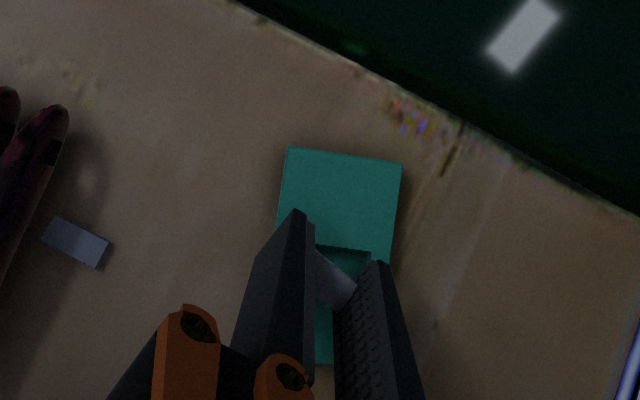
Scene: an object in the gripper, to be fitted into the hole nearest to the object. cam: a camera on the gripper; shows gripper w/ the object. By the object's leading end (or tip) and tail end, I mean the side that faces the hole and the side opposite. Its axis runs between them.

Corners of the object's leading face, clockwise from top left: (299, 236), (348, 275), (327, 301), (277, 262)
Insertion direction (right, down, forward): [-0.10, 0.02, 0.99]
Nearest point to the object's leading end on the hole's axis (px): (347, 269)
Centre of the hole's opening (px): (338, 263)
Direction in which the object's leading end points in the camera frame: [-0.24, -0.15, 0.96]
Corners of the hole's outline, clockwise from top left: (310, 243), (371, 251), (367, 283), (305, 275)
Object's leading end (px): (313, 269)
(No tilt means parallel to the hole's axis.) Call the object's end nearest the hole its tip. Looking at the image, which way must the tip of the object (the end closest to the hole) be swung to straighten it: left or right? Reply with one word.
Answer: right
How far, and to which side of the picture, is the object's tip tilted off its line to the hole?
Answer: 7.8° to the left
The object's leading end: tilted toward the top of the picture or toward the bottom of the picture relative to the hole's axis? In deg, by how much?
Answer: Up, 9.5°
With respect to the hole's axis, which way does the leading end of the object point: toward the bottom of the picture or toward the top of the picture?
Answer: Up
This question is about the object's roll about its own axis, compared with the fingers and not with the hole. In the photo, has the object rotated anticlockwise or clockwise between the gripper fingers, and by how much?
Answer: It has rotated 7.4° clockwise between the fingers.
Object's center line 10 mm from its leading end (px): (321, 278)
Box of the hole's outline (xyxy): [305, 243, 371, 283]
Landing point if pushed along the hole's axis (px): (307, 263)
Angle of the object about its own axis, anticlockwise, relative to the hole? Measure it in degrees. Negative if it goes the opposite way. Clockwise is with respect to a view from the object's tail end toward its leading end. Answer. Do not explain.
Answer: -30.7
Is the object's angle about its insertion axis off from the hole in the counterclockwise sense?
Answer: No.
